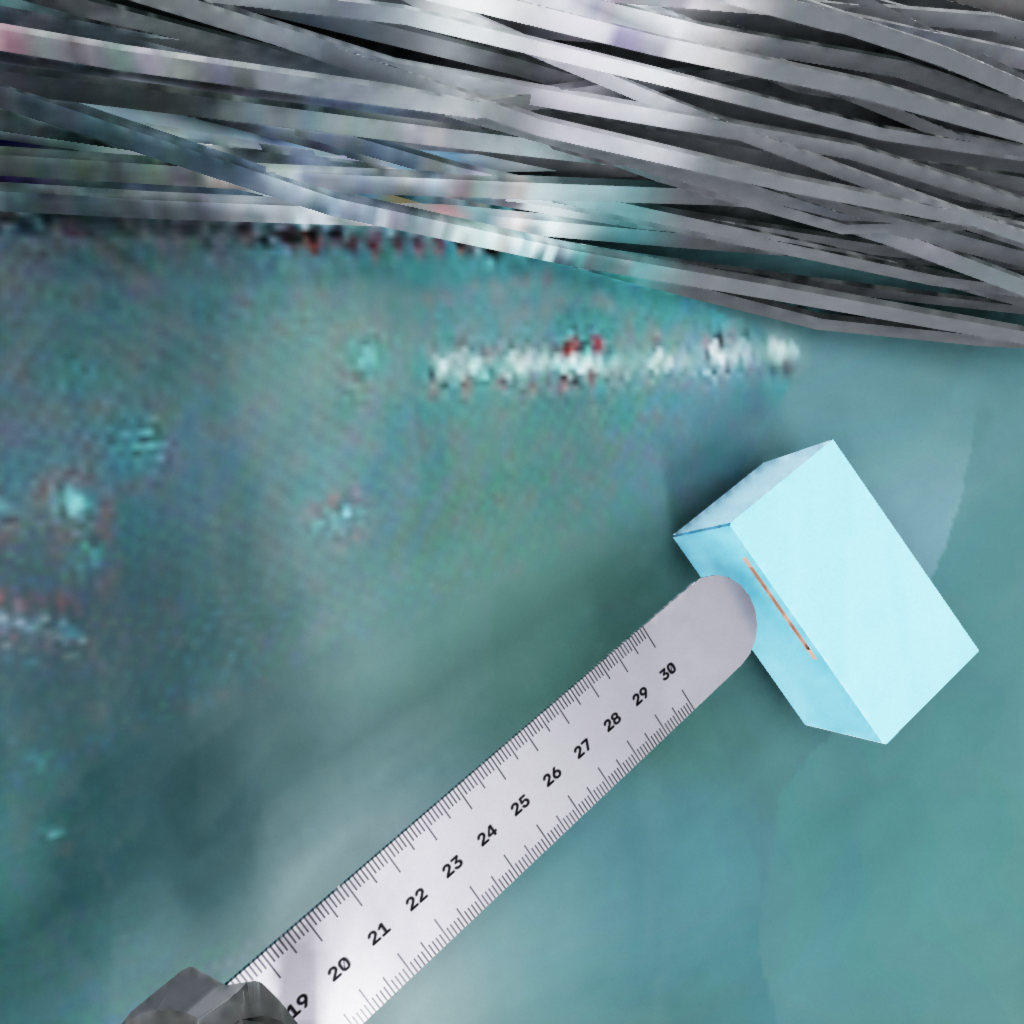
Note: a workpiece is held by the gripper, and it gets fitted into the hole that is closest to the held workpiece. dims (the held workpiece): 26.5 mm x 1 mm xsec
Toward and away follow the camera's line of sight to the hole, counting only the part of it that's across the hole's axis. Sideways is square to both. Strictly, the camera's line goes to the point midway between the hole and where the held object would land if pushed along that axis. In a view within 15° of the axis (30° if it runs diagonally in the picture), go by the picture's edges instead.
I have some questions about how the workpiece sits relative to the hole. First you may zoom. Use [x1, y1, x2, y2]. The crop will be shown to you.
[510, 450, 890, 830]
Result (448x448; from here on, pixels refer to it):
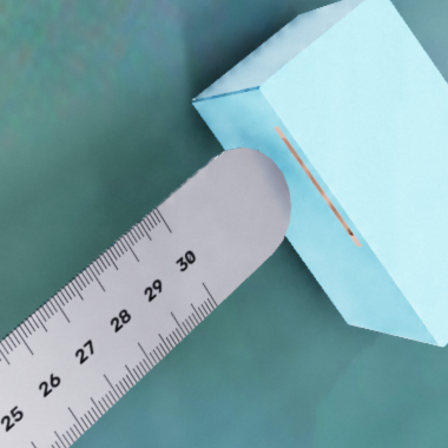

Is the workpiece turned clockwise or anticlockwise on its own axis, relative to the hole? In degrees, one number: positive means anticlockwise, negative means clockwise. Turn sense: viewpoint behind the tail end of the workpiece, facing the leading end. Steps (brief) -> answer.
Across its leading end, its midline runs from (268, 151) to (293, 192)
Matched to the hole, that would run from (266, 151) to (295, 192)
So it's rolled about 7° clockwise
Answer: -7

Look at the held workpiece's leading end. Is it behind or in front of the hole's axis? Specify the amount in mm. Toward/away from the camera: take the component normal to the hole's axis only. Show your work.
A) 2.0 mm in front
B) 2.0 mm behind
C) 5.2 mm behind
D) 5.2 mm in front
Leading end at (281, 171), hole at (318, 186)
Gap along the axis ≈ 3.1 mm
Pushed straight in, it lands at (290, 163)
Its miss has a component of 3.9 px away from the viewer
Scale that way ≈ 1.94 px/mm
Offset = 3.9 / 1.94 = 2.0 mm
Answer: B

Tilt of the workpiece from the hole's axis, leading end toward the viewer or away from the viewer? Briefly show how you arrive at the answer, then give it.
Leading end at (281, 171)
50 mm back along its center line: (126, 311)
If it were straight, that would be at (119, 310)
The difference has a component of 4.4 px toward the viewer
At about 0.99 px/mm, that's 4.4 / 0.99 = 4.4 mm
Its tail end leans asin(4.4 / 50) = 5° that way, so its leading end points away from the viewer
Answer: Away
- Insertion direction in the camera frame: [0.78, -0.57, 0.27]
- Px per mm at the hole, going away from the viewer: 2.0
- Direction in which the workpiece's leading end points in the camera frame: [0.76, -0.55, 0.35]
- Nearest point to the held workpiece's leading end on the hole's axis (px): (308, 195)
